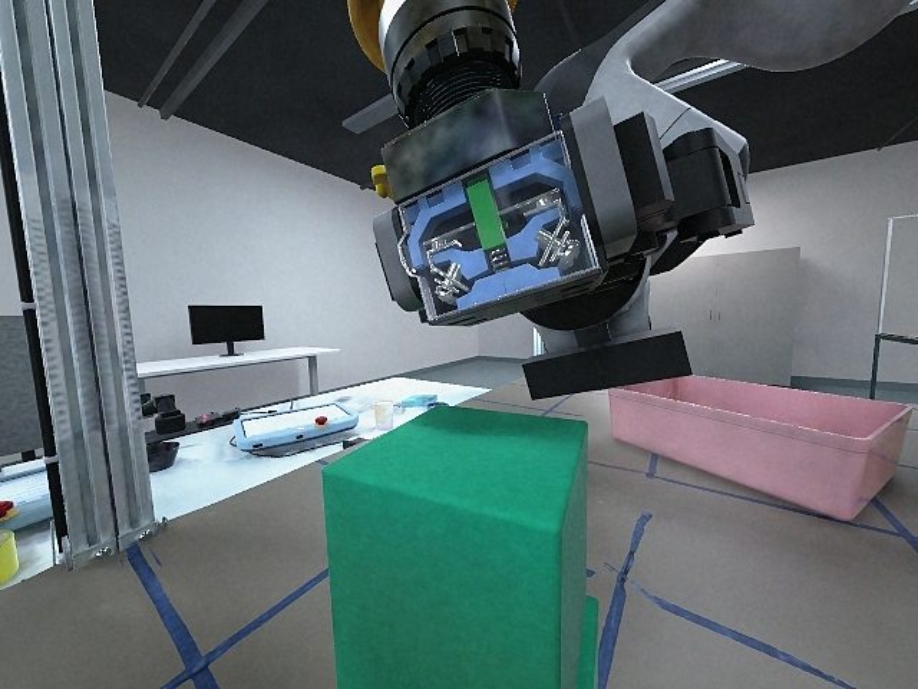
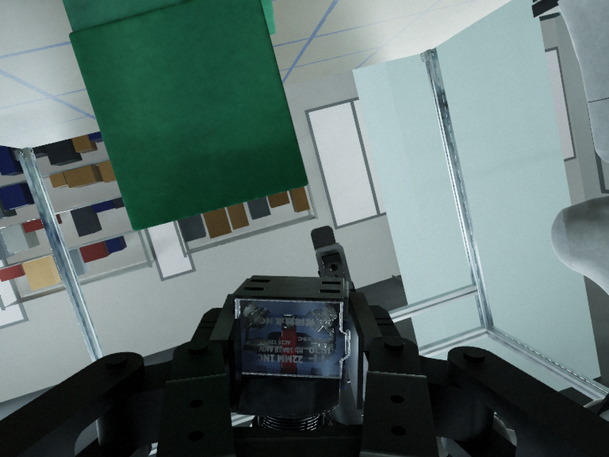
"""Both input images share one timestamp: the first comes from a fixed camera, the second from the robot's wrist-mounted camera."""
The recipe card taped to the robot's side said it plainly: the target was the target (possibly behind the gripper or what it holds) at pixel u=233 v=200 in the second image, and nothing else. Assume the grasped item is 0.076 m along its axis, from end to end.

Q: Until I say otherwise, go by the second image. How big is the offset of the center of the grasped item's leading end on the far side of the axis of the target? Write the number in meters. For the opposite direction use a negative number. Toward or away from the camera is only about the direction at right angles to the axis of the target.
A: -0.0020

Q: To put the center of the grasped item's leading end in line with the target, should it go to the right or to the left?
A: Left

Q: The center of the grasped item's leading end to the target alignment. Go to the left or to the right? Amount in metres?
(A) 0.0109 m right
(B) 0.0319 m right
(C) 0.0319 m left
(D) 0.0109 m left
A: D

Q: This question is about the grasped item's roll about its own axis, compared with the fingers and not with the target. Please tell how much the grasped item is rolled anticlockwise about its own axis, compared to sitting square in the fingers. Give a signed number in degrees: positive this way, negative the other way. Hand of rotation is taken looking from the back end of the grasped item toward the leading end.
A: 7

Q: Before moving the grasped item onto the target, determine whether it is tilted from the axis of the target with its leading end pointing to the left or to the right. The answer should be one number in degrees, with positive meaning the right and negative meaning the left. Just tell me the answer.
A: 15

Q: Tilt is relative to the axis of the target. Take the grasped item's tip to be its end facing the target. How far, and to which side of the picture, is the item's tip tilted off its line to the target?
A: 15° to the right

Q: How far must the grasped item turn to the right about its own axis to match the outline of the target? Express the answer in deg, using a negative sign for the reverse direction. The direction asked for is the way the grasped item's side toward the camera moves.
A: 7

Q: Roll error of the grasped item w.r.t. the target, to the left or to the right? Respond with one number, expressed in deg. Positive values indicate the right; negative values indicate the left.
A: -7
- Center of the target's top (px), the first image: (473, 440)
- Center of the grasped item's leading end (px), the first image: (519, 306)
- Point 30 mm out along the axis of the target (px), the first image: (471, 313)
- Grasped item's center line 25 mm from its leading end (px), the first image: (490, 196)
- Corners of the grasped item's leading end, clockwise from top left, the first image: (421, 327), (612, 269), (600, 288), (464, 328)
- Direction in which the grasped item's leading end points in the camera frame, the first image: [0.25, 0.97, -0.04]
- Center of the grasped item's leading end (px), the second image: (293, 285)
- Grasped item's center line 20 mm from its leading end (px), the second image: (293, 345)
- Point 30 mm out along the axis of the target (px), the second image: (259, 290)
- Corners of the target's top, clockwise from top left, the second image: (131, 232), (179, 210), (304, 177), (309, 184)
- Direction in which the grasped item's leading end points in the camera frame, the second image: [0.01, -0.99, -0.13]
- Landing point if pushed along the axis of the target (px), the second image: (267, 191)
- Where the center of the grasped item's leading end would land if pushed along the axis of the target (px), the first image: (520, 446)
